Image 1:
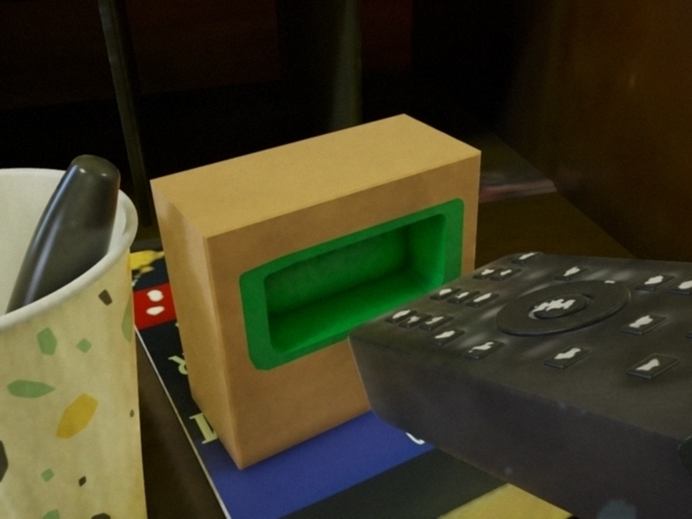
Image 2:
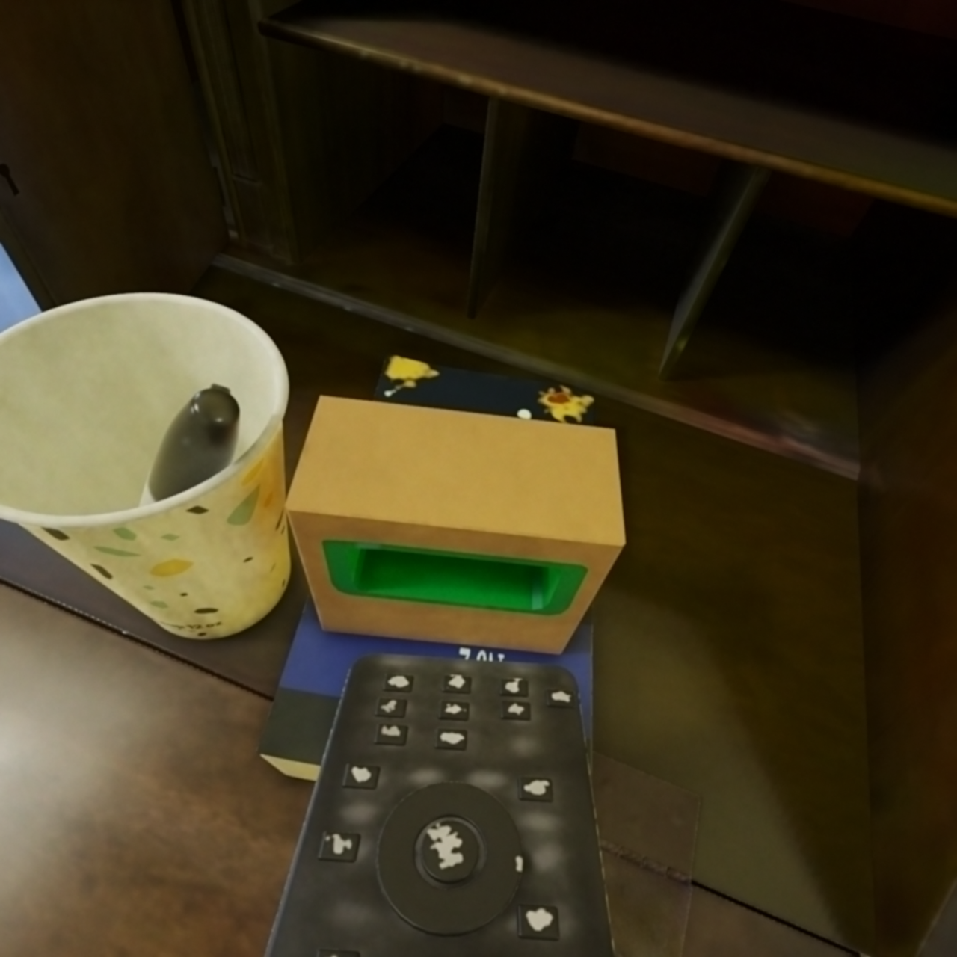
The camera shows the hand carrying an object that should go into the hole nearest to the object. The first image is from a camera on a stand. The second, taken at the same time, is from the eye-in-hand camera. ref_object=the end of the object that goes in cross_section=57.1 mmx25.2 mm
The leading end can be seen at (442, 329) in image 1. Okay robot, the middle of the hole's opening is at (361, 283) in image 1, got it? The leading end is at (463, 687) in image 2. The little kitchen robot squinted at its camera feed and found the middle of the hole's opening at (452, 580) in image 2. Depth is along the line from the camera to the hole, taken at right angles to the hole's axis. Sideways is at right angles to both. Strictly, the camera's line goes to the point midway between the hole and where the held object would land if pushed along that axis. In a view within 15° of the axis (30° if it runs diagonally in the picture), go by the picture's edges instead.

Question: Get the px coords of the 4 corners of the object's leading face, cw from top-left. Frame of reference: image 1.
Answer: (344, 329), (507, 252), (528, 329), (372, 413)

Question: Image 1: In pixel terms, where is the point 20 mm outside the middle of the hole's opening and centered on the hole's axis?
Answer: (401, 316)

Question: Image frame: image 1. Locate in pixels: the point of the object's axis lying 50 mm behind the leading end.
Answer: (581, 362)

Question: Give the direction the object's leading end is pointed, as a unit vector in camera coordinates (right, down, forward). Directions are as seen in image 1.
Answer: [-0.45, -0.05, 0.89]

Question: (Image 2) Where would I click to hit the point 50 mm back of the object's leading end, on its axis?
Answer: (447, 896)

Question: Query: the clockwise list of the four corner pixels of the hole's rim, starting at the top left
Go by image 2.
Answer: (346, 545), (564, 568), (545, 611), (354, 591)

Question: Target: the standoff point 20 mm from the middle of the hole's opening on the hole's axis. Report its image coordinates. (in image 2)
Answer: (446, 645)

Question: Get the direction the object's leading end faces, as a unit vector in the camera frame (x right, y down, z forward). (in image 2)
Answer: [0.04, -0.49, 0.87]

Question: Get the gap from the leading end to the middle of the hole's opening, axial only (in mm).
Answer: 31 mm

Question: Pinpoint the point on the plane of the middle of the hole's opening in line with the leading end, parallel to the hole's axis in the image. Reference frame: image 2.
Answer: (471, 582)

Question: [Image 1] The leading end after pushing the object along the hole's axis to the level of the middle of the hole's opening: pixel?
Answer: (377, 277)

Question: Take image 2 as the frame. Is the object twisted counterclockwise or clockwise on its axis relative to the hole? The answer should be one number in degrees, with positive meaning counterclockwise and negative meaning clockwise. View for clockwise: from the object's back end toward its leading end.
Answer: 3.9

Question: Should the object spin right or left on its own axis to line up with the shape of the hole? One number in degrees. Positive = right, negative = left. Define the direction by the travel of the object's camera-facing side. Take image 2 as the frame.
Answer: 3.9

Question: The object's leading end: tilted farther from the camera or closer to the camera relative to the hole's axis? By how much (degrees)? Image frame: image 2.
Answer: Farther, 23.8 degrees

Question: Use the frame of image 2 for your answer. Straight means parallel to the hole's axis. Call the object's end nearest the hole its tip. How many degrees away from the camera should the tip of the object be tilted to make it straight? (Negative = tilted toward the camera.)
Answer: -23.8°

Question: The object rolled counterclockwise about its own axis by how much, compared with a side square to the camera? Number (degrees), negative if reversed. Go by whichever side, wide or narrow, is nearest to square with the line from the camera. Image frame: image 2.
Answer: 1.0

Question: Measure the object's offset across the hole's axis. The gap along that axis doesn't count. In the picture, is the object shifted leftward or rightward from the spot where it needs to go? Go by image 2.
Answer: It's shifted rightward.

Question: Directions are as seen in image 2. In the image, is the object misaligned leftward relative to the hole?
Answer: No
